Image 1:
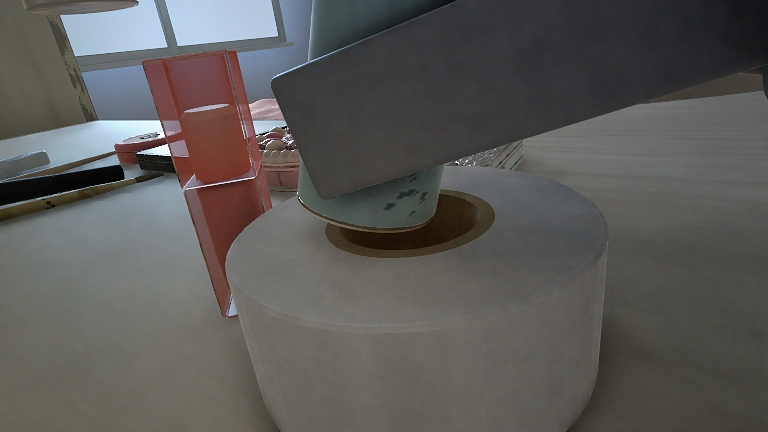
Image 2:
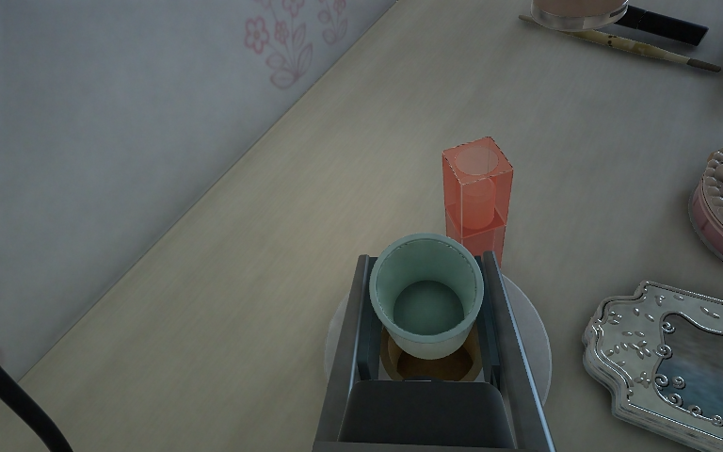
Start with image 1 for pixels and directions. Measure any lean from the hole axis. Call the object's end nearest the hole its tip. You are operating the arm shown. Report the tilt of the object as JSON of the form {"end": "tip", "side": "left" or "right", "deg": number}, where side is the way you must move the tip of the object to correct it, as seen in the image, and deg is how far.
{"end": "tip", "side": "right", "deg": 16}

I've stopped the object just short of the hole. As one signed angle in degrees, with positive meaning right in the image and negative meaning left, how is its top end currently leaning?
16°

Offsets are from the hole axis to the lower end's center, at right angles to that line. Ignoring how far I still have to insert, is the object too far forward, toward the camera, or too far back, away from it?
It's too far back.

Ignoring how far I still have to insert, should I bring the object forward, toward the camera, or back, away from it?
I should bring it forward.

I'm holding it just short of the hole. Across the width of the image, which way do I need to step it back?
To the right.
